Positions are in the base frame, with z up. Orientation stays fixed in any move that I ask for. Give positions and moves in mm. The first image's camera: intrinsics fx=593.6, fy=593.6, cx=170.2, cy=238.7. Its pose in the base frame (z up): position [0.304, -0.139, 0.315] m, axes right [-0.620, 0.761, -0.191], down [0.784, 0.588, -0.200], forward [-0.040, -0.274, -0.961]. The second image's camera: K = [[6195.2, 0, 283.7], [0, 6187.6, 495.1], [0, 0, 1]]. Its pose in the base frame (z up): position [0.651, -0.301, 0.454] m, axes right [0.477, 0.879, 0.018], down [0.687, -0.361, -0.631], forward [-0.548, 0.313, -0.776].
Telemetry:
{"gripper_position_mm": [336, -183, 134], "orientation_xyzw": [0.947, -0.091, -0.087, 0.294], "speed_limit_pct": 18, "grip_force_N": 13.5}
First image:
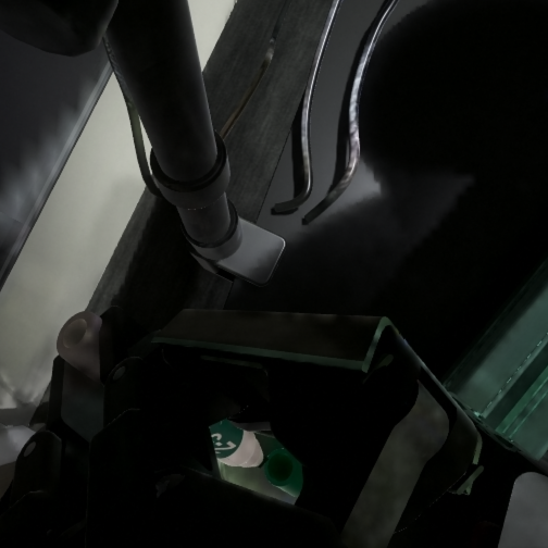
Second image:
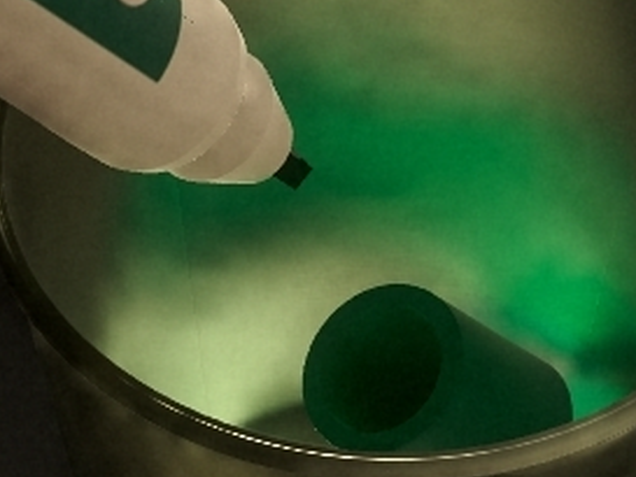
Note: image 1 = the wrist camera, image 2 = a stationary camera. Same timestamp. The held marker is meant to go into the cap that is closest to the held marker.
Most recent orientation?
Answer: [0.947, -0.091, -0.087, 0.294]
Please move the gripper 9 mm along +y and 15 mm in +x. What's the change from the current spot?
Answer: [15, 9, 0]
